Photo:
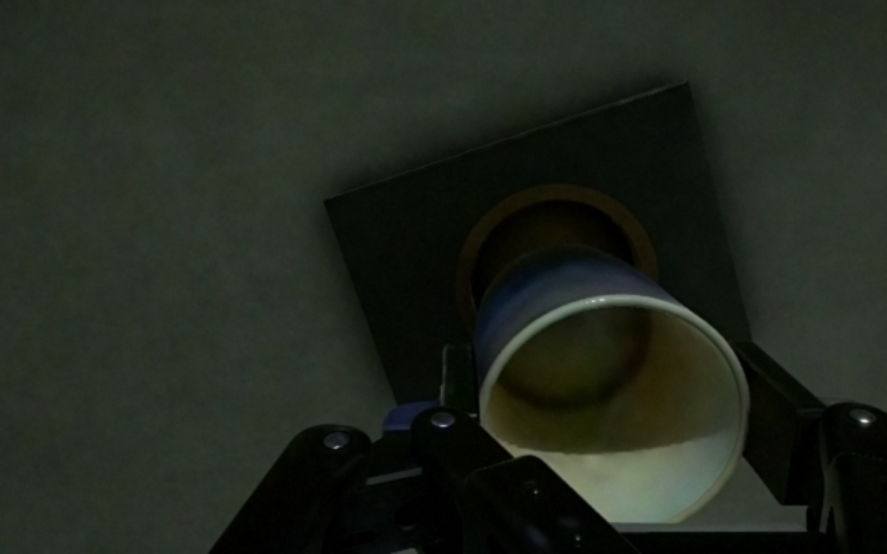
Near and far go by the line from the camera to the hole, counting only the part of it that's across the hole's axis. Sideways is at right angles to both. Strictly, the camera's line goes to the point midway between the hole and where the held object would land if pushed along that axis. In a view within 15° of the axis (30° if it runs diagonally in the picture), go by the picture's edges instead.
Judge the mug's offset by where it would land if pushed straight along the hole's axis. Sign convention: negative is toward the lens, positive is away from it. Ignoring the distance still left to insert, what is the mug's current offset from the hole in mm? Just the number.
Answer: 4.8

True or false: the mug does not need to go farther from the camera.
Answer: True

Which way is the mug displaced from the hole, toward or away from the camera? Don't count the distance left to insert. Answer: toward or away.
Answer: away

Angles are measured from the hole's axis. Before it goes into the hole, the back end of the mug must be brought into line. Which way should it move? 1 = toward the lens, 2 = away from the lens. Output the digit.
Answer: 1

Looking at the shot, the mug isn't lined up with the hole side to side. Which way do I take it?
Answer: Right

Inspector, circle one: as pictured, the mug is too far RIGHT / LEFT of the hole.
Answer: Left
